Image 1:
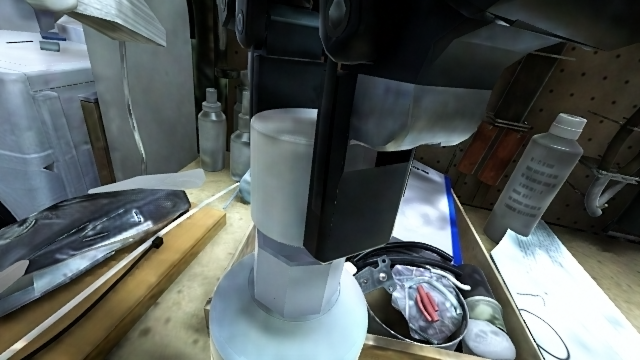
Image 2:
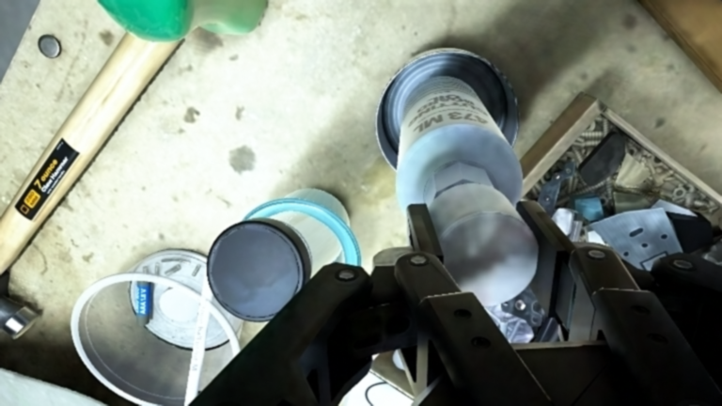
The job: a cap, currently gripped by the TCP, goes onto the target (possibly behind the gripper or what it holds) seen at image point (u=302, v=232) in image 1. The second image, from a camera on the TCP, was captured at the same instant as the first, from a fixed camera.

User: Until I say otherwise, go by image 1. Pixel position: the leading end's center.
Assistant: [310, 212]

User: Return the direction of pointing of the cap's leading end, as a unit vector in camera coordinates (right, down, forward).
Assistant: [-0.10, 0.91, 0.41]

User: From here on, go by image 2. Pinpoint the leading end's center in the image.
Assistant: [468, 227]

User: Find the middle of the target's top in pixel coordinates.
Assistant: [465, 215]

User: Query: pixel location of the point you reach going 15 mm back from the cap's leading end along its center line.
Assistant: [478, 246]

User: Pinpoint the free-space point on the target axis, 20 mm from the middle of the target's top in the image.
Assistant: [471, 239]

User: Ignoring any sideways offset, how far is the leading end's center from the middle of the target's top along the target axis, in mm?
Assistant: 6.0 mm

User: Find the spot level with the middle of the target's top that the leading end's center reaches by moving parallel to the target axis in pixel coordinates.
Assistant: [466, 220]

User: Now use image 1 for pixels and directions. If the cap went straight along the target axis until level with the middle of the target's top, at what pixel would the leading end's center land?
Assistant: [307, 229]

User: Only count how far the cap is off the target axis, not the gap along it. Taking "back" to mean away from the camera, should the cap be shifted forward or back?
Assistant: forward

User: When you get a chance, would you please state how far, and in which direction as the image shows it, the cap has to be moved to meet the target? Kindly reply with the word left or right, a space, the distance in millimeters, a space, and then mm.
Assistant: left 1.3 mm

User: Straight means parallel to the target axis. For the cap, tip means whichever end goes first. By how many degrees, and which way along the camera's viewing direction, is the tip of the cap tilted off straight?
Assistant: 5° toward the camera

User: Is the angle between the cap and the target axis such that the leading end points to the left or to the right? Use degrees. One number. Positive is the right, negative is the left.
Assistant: +3

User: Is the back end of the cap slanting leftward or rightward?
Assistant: It slants leftward.
